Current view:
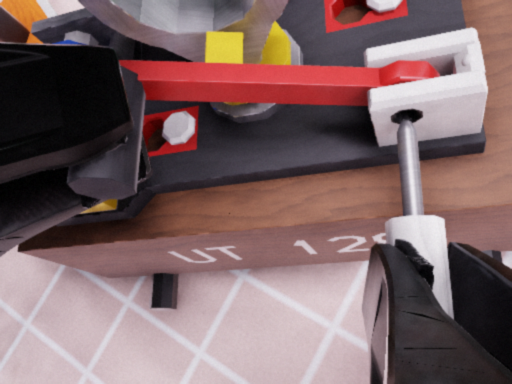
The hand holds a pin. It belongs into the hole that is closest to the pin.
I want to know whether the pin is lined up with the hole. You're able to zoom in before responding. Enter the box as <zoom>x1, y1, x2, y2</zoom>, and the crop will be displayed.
<zoom>350, 90, 490, 230</zoom>
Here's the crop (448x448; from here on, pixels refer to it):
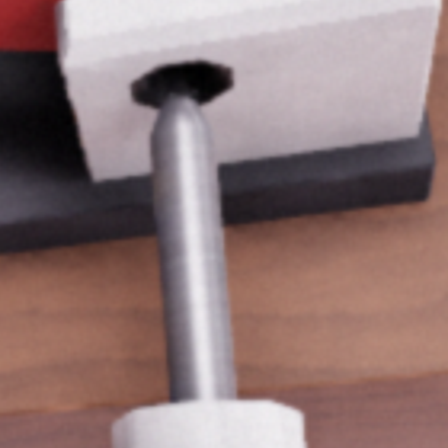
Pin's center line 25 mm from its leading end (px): (203, 401)
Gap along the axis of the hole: 1.3 mm
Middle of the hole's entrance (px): (181, 85)
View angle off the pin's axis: 69 degrees
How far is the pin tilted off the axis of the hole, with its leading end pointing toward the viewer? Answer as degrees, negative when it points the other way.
+6
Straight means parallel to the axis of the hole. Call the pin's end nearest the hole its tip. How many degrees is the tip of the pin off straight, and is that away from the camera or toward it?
6°, toward the camera
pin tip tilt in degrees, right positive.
2
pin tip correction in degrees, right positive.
-2
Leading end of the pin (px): (178, 101)
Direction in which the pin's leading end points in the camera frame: [0.00, -0.97, 0.24]
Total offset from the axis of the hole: 0.4 mm
